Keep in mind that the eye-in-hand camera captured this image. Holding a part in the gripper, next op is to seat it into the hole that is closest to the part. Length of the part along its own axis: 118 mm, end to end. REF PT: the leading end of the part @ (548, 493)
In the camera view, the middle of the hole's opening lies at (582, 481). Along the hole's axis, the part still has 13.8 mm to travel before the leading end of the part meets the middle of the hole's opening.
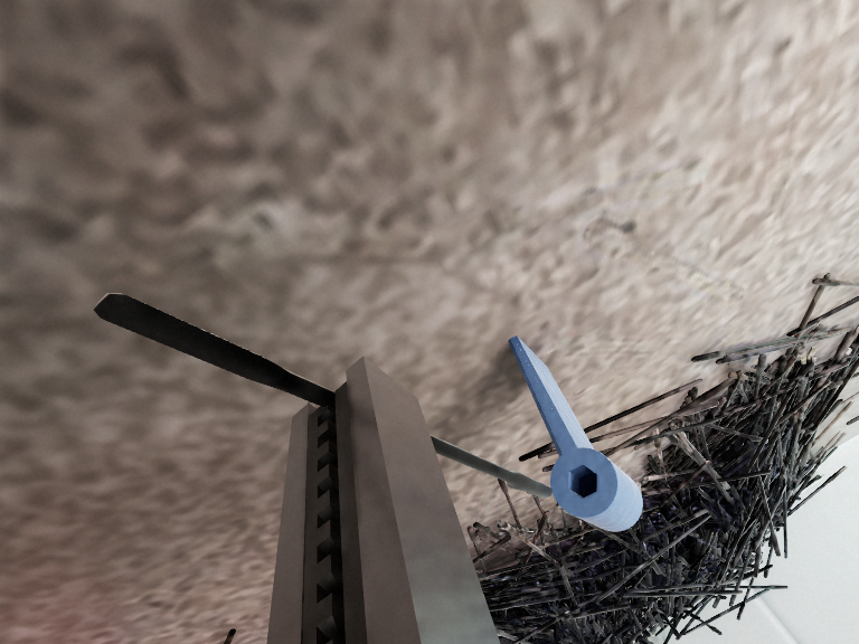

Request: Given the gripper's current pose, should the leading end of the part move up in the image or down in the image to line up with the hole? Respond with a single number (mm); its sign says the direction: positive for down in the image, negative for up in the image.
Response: -7.8

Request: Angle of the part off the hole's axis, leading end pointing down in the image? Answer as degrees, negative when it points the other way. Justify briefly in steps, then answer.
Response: Leading end at (548, 493)
50 mm back along its center line: (457, 453)
If it were straight, that would be at (458, 448)
The difference has a component of 5.3 px down in the image
At about 5.03 px/mm, that's 5.3 / 5.03 = 1.1 mm
Its tail end leans asin(1.1 / 50) = 1° that way, so its leading end points up in the image
Final answer: -1

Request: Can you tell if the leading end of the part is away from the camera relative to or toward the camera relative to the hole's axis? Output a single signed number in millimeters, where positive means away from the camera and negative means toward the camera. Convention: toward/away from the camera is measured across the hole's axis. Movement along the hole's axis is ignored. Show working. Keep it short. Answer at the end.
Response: Leading end at (548, 493), hole at (582, 481)
Gap along the axis ≈ 13.8 mm
Pushed straight in, it lands at (564, 501)
Its miss has a component of 7.4 px away from the camera
Scale that way ≈ 3.42 px/mm
Offset = 7.4 / 3.42 = 2.2 mm
Final answer: 2.2

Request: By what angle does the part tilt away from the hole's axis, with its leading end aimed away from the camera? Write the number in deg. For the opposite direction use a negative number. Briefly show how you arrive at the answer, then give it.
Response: If it were straight, the part would be seen about 22° from end-on
It's seen about 22° from end-on
Its tail end leans 22 - 22 = 0°
Final answer: 0

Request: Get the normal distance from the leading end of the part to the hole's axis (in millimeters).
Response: 8.1 mm
